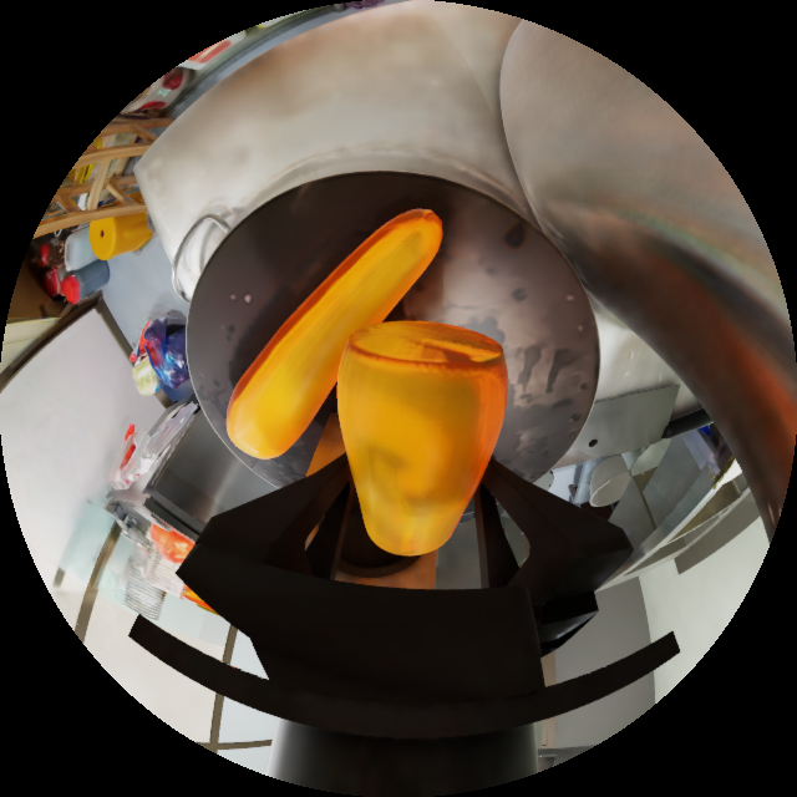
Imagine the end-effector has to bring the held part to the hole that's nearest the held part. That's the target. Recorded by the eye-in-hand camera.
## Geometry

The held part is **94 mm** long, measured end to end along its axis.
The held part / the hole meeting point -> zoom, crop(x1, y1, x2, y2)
crop(210, 230, 570, 590)
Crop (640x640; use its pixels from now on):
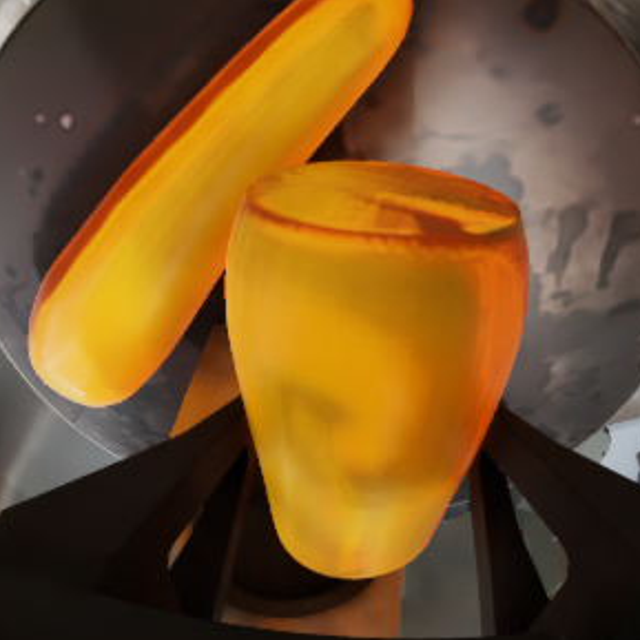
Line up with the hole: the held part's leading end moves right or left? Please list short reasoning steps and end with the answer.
Leading end at (356, 517), hole at (291, 531)
Gap along the axis ≈ 12.4 mm
Pushed straight in, it lands at (354, 533)
Its miss has a component of 63.0 px right
Scale that way ≈ 3.25 px/mm
Offset = 63.0 / 3.25 = 19.4 mm
Final answer: left
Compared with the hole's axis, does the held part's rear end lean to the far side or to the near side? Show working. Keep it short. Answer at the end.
Leading end at (356, 517)
50 mm back along its center line: (370, 385)
If it were straight, that would be at (368, 418)
The difference has a component of 35.3 px to the far side
At about 3.7 px/mm, that's 35.3 / 3.7 = 9.5 mm
Its rear end leans asin(9.5 / 50) = 11° that way, so its leading end points to the near side
Final answer: far side
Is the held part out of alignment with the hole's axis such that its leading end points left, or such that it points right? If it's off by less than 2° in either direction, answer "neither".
neither
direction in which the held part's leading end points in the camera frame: [-0.04, 0.87, 0.49]
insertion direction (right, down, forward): [-0.01, 0.76, 0.65]
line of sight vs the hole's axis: 23°
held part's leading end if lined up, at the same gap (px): (288, 515)
